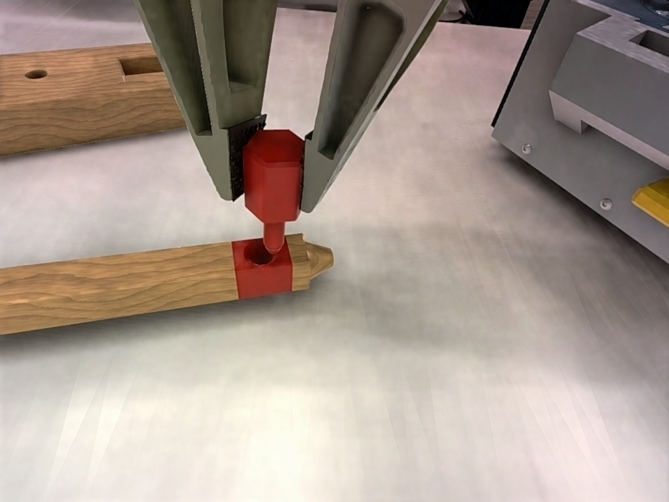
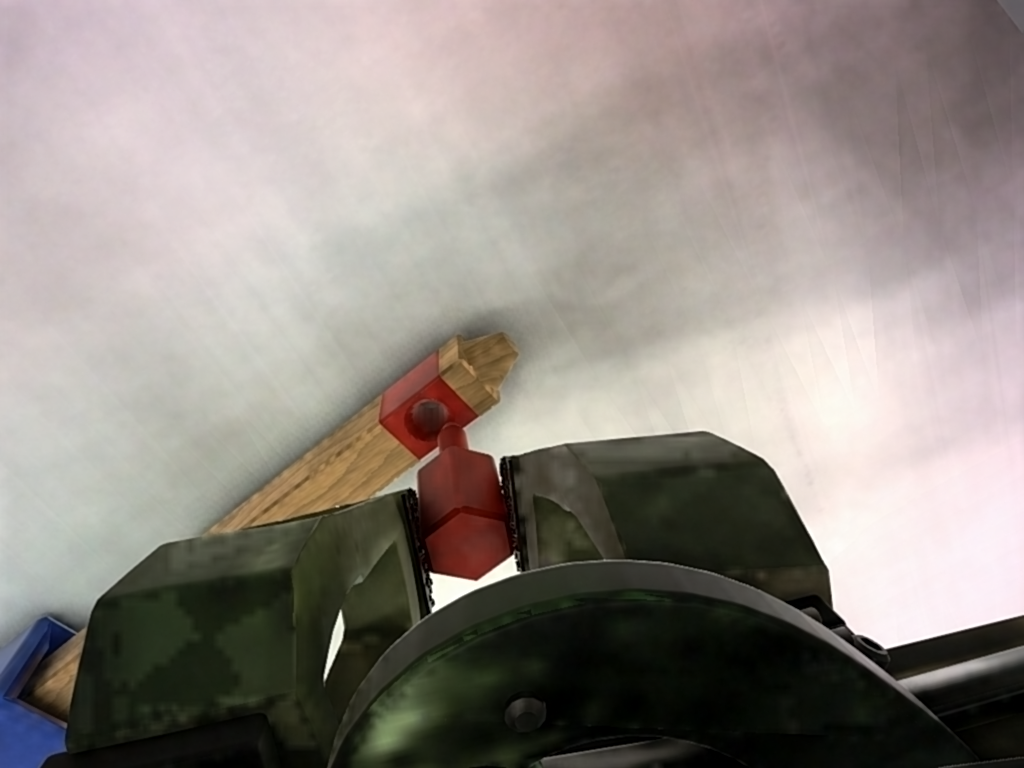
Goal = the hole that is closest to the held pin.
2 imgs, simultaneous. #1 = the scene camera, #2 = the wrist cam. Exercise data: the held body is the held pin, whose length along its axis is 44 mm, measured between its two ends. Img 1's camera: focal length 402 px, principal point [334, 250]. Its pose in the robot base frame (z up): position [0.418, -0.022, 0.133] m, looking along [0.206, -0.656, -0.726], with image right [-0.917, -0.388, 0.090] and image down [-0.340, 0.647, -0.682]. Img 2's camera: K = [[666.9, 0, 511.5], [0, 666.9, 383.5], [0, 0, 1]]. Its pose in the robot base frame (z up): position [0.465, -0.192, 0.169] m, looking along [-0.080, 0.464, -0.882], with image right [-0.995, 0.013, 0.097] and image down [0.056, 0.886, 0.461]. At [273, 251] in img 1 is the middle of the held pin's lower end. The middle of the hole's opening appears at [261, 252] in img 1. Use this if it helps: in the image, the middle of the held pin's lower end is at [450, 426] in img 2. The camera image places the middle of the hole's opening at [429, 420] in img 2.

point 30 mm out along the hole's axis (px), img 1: [257, 185]
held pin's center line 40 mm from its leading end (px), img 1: [277, 157]
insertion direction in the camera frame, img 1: [-0.09, 0.68, 0.73]
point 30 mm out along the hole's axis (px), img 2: [428, 492]
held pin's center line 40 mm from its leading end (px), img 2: [466, 534]
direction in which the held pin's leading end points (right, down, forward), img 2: [-0.16, -0.46, 0.87]
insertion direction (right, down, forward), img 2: [-0.10, -0.46, 0.88]
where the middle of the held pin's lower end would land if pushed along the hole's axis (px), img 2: [450, 420]
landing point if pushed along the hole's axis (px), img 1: [273, 257]
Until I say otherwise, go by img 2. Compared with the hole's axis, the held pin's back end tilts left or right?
right
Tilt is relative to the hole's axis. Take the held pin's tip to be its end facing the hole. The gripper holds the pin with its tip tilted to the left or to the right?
The tip is tilted to the left.
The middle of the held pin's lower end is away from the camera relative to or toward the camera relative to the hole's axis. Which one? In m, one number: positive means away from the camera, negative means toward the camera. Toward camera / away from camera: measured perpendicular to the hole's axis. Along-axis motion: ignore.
0.0000
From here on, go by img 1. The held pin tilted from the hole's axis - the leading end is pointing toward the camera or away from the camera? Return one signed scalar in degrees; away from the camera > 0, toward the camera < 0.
+2
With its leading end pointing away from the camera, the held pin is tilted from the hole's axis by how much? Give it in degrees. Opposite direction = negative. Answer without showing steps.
+2
